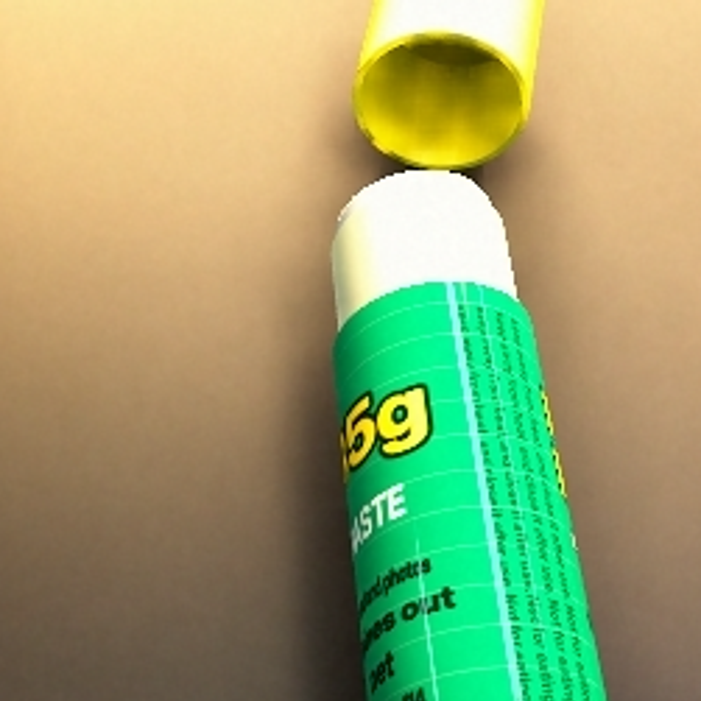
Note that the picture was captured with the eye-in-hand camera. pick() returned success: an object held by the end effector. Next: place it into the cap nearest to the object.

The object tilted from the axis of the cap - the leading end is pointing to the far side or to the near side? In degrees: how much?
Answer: 1 deg to the near side
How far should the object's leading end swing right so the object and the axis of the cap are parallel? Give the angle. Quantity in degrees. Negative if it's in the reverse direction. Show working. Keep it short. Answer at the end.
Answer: Leading end at (413, 224)
50 mm back along its center line: (452, 487)
If it were straight, that would be at (363, 478)
The difference has a component of 90.0 px right
At about 7.19 px/mm, that's 90.0 / 7.19 = 12.5 mm
Its back end leans asin(12.5 / 50) = 14° that way, so its leading end points left
Answer: 14
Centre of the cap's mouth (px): (439, 104)
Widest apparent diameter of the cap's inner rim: 163 px
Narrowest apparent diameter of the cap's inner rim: 125 px
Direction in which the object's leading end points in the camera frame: [-0.01, -0.85, 0.53]
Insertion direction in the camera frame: [0.24, -0.82, 0.52]
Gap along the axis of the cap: 29.4 mm
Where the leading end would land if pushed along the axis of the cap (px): (437, 100)
